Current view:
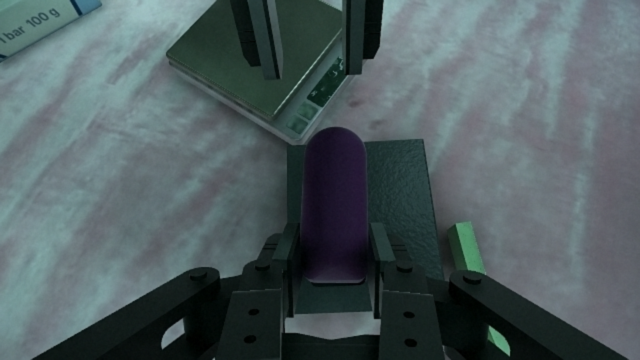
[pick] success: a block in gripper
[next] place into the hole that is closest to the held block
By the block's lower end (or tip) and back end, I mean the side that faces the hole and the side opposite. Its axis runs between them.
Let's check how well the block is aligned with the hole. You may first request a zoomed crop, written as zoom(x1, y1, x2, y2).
zoom(240, 100, 500, 360)
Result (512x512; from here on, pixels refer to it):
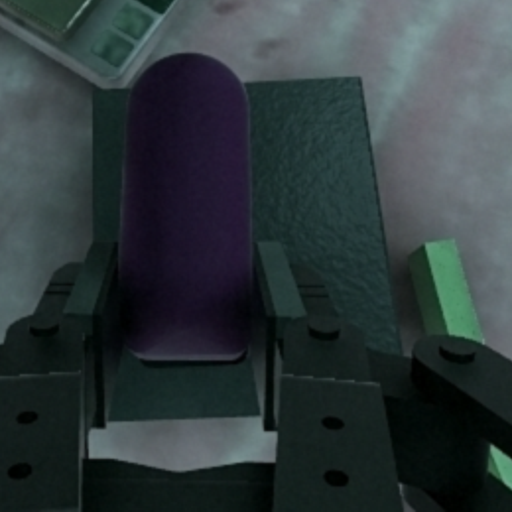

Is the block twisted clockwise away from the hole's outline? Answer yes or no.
Yes

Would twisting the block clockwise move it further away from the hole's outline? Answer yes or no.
Yes

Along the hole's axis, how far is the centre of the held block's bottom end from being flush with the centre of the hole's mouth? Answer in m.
Can't tell exactly from nearly end-on: probably 0.0200 to 0.0410 m. A side view would help.

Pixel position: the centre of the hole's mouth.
[188, 241]

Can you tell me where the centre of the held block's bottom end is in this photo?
[187, 224]

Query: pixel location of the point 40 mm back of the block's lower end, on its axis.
[185, 170]

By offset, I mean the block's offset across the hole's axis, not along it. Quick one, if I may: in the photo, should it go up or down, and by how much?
Up, 1.8 mm

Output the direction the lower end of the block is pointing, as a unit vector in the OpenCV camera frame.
[0.05, 0.35, 0.94]

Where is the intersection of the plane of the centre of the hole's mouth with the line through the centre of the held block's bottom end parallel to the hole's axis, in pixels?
[187, 247]

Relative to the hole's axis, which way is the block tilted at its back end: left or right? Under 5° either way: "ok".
ok
